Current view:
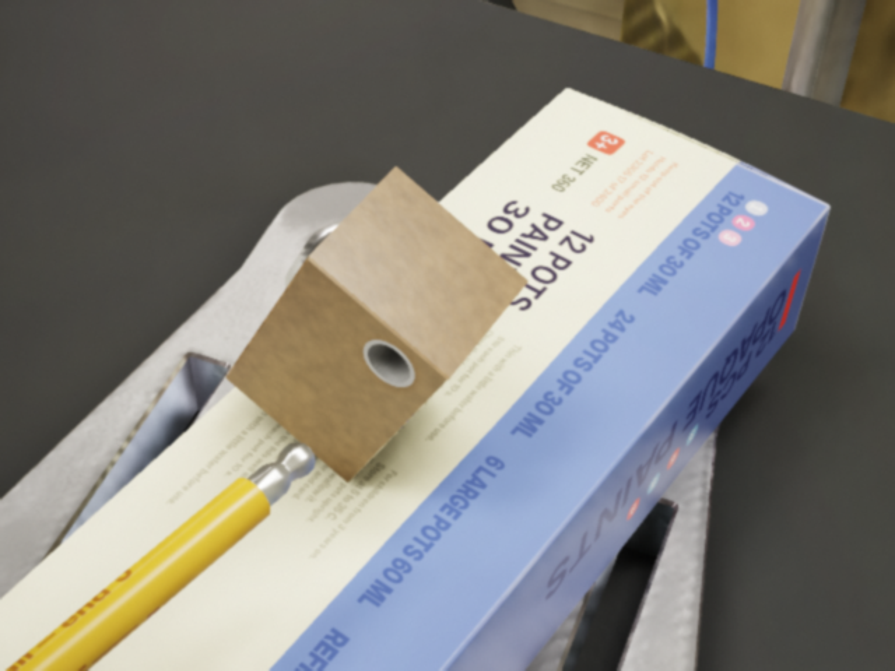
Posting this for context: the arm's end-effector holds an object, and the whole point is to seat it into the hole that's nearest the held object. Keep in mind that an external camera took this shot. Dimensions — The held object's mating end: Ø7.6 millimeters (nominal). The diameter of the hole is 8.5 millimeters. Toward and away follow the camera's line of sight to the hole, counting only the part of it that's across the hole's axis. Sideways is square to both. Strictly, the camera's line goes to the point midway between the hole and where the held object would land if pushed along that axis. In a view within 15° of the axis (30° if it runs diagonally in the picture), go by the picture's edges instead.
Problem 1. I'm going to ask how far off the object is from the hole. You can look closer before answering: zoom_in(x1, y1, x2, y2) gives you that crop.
zoom_in(90, 250, 420, 580)
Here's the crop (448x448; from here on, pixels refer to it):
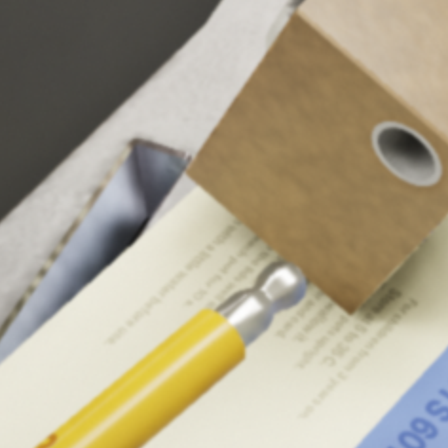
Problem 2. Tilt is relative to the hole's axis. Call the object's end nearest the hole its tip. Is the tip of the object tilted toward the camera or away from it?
toward
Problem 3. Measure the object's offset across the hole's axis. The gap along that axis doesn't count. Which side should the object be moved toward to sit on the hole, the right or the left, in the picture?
right
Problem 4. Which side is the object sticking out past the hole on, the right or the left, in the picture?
left
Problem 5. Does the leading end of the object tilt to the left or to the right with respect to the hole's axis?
Right
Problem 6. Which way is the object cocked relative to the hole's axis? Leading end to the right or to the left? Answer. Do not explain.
Right
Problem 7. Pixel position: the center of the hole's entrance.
(406, 154)
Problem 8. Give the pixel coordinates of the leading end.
(295, 273)
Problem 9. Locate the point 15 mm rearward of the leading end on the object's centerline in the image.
(203, 351)
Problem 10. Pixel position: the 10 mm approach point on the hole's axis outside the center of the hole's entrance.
(362, 205)
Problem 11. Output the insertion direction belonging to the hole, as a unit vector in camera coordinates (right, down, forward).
[0.51, -0.62, 0.60]
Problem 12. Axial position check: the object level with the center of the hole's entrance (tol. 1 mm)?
No
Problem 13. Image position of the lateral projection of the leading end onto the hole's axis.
(301, 276)
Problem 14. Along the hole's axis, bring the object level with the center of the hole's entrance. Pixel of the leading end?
(400, 151)
